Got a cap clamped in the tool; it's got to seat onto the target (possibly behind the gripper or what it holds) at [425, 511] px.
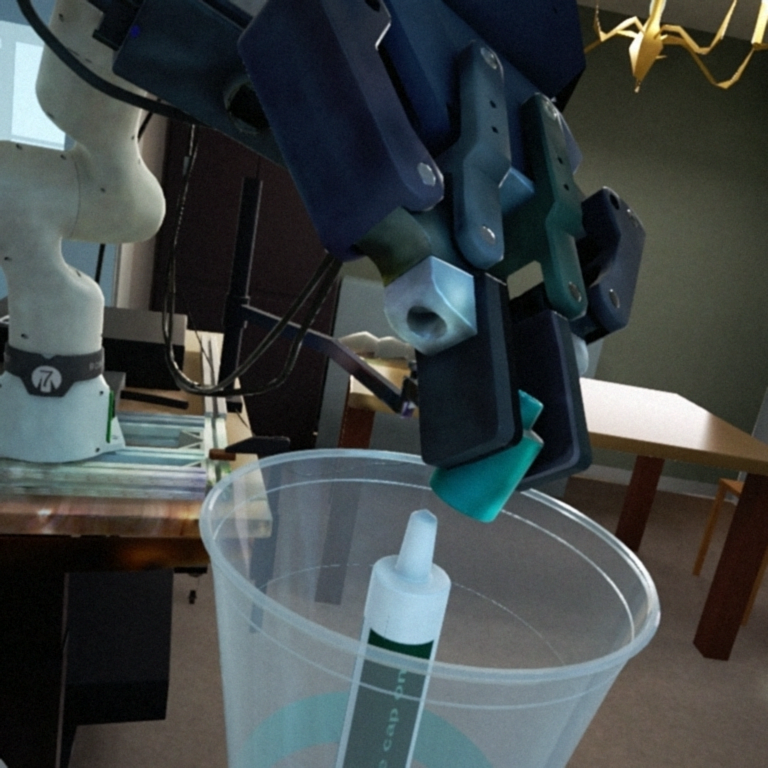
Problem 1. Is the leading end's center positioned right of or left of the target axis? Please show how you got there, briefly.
Leading end at (459, 500), target at (425, 511)
Gap along the axis ≈ 4.3 mm
Pushed straight on, it lands at (455, 518)
Its miss has a component of 31.3 px right
Scale that way ≈ 4.55 px/mm
Offset = 31.3 / 4.55 = 6.9 mm
=> Right
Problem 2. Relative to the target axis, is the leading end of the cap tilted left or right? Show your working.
Leading end at (459, 500)
20 mm back along its center line: (506, 423)
If it were straight, that would be at (478, 414)
The difference has a component of 29.2 px right
At about 4.74 px/mm, that's 29.2 / 4.74 = 6.2 mm
Its top leans asin(6.2 / 20) = 18° that way, so its leading end points left
=> Left
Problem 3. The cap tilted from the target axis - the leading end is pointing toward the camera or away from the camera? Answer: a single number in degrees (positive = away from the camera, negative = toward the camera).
-5
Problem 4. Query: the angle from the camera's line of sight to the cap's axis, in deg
75°
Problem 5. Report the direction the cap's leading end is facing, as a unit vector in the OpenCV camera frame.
[-0.48, 0.86, 0.17]
